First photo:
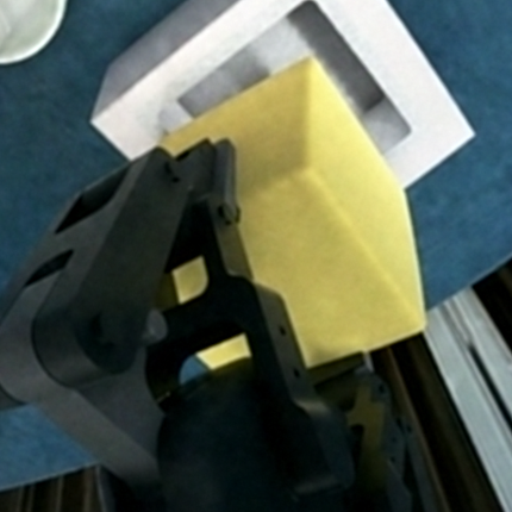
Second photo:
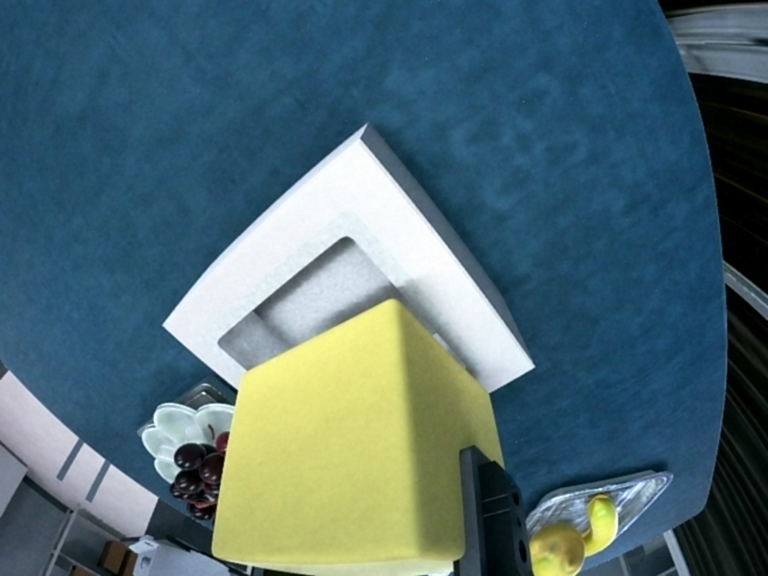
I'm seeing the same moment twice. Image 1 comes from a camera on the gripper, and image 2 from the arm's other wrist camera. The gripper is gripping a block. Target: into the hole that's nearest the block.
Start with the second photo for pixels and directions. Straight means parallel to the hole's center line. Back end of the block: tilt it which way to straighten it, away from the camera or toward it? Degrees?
Toward the camera, 13.1°
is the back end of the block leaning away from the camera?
yes
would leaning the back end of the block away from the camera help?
no
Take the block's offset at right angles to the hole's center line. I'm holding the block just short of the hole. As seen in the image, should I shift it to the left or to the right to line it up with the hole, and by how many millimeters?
To the left, 13 mm
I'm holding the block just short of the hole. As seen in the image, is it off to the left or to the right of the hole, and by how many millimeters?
To the right, 13 mm
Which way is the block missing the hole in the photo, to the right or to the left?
It's missing it to the right.
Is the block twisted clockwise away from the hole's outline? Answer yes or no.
Yes
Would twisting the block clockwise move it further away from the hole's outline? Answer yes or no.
Yes
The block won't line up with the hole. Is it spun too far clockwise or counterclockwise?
It's spun 3.6° too far clockwise.
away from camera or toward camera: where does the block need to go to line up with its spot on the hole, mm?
toward camera, 3 mm
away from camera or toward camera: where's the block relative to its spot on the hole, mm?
away from camera, 3 mm
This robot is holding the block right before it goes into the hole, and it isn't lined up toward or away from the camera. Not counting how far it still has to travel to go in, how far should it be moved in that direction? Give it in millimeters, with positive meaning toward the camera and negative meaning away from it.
+3 mm
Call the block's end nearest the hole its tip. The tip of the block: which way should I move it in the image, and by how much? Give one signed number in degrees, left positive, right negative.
-3.7°
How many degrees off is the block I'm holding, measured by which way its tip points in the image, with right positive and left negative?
-3.7°
